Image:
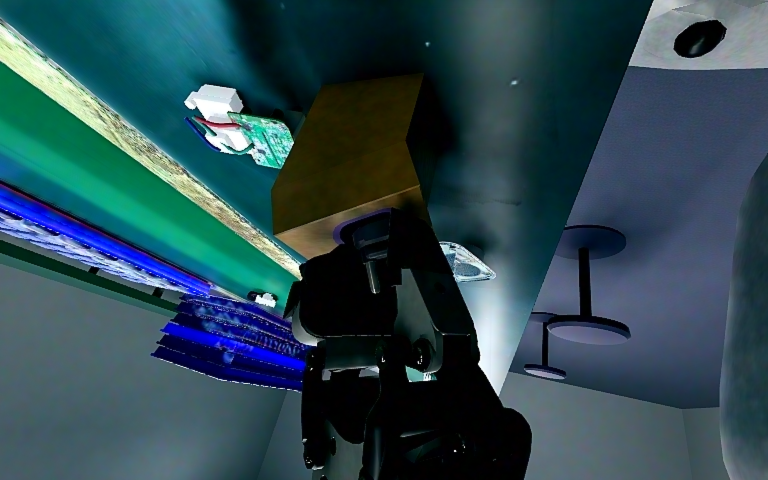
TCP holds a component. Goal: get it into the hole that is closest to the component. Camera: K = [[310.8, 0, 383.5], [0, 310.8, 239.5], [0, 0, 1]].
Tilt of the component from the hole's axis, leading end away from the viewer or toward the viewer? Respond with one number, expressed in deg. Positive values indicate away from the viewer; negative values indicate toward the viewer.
-13.4
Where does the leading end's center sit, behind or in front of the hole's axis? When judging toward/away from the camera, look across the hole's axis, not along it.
In front
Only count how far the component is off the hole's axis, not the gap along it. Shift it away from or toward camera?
Away
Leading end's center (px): (383, 227)
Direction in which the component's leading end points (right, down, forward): [-0.21, -0.95, 0.23]
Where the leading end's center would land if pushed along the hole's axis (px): (381, 220)
